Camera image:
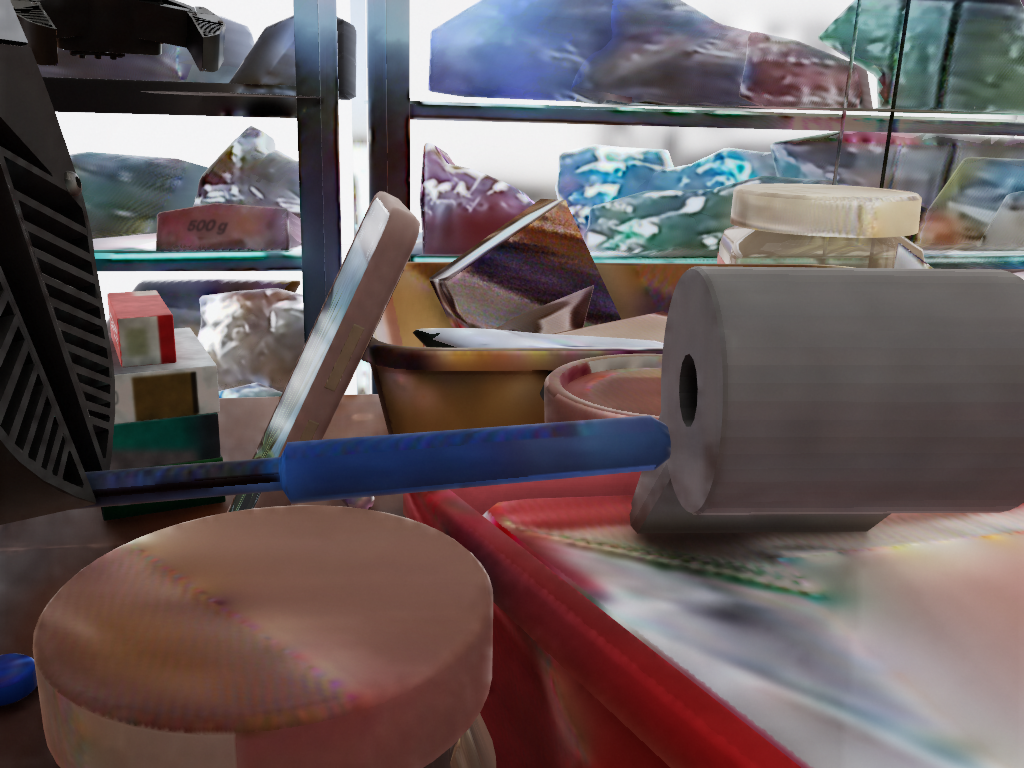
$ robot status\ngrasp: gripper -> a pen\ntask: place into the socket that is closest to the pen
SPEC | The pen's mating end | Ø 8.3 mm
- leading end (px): [666, 441]
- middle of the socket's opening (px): [688, 390]
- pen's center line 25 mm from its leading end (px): [492, 455]
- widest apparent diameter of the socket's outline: 72 px
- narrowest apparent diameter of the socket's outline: 18 px
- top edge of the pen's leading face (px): [664, 417]
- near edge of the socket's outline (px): [697, 389]
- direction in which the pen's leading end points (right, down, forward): [1.00, -0.08, 0.06]
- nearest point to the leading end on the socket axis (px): [658, 390]
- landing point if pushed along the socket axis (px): [697, 441]

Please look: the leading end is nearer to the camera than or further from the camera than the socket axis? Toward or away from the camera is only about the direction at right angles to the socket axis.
nearer

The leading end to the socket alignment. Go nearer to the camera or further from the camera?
further

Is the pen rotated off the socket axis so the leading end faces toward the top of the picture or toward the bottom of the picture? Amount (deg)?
5° up

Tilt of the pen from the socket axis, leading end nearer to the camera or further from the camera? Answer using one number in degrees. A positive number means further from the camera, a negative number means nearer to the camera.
-1

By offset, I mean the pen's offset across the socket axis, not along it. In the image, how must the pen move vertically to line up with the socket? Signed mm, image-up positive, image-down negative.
+7.4 mm
